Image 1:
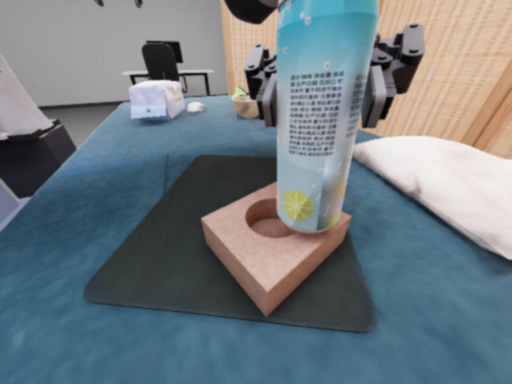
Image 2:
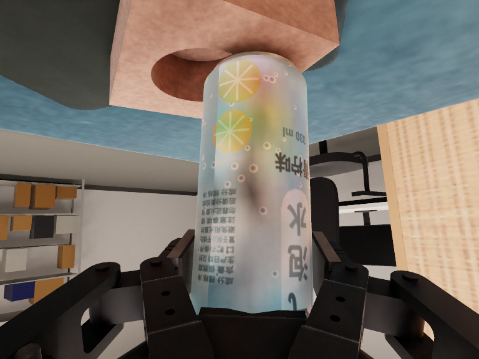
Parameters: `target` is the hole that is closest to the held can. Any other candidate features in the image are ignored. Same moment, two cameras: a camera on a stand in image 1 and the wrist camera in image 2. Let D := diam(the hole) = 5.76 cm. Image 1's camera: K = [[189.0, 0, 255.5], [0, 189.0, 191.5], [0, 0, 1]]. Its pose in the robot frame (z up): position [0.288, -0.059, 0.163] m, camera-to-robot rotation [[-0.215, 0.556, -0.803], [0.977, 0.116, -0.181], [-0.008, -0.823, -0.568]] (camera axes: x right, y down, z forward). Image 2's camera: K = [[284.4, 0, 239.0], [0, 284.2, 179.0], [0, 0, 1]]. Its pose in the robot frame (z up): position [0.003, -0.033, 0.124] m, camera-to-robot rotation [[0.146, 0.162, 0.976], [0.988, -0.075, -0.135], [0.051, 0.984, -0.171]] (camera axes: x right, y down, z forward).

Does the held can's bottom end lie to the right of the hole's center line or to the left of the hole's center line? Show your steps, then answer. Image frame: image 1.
Leading end at (306, 216), hole at (274, 215)
Gap along the axis ≈ 4.4 mm
Pushed straight in, it lands at (306, 219)
Its miss has a component of 31.7 px right
Scale that way ≈ 1.06 px/mm
Offset = 31.7 / 1.06 = 29.9 mm
=> right
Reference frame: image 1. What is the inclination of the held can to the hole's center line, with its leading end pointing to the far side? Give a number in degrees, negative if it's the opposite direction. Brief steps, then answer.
If it were straight, the held can would be seen about 50° from end-on
It's seen about 54° from end-on
Its rear end leans 54 - 50 = 4° to the far side, so its leading end points to the near side
=> -4
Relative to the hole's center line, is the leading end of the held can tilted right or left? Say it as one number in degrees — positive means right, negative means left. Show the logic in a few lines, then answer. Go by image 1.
Leading end at (306, 216)
50 mm back along its center line: (311, 166)
If it were straight, that would be at (316, 168)
The difference has a component of 4.9 px left
At about 1.31 px/mm, that's 4.9 / 1.31 = 3.7 mm
Its rear end leans asin(3.7 / 50) = 4° that way, so its leading end points right
=> 4
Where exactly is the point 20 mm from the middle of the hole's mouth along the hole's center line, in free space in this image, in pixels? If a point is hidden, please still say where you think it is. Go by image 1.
(275, 199)
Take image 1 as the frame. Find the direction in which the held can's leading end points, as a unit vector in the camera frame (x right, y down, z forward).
[0.06, 0.87, 0.49]
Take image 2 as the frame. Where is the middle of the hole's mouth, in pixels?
(202, 79)
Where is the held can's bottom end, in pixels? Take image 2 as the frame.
(254, 79)
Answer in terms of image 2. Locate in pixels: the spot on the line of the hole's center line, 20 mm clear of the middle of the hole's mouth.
(203, 112)
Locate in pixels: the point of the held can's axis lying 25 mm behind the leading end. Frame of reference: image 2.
(253, 121)
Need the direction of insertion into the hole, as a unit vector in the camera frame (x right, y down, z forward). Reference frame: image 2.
[-0.05, -0.98, 0.17]
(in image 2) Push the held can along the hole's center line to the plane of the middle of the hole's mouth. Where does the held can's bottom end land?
(254, 72)
